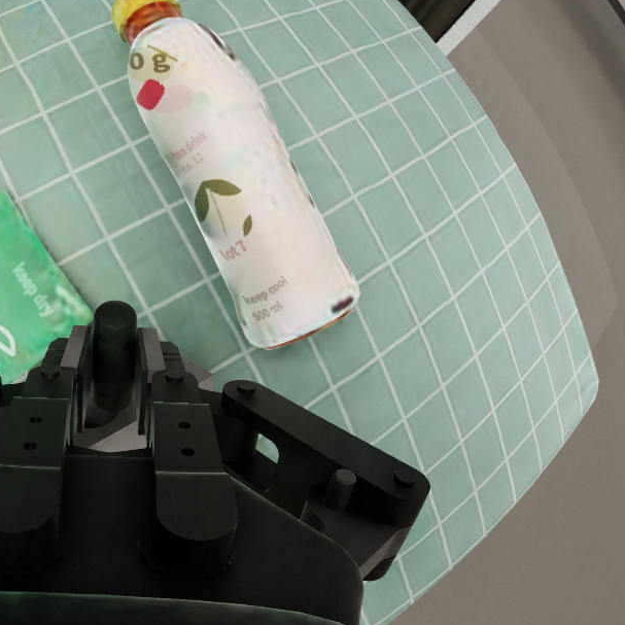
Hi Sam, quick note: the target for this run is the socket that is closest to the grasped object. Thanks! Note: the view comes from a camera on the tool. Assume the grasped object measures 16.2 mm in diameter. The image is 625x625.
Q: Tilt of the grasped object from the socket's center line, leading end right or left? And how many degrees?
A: 1° left
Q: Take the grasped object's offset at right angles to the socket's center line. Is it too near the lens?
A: No
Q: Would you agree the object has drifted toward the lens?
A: No
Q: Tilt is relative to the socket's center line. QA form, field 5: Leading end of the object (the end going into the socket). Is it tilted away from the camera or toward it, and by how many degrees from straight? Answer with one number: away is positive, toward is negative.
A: 13°
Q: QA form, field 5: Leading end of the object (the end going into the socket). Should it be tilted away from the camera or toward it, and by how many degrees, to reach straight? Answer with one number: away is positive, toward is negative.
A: -13°
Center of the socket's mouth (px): (90, 409)
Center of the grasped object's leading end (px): (112, 394)
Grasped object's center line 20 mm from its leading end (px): (113, 359)
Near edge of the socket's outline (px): (90, 428)
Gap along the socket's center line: 6.0 mm
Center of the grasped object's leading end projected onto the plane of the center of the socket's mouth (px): (112, 406)
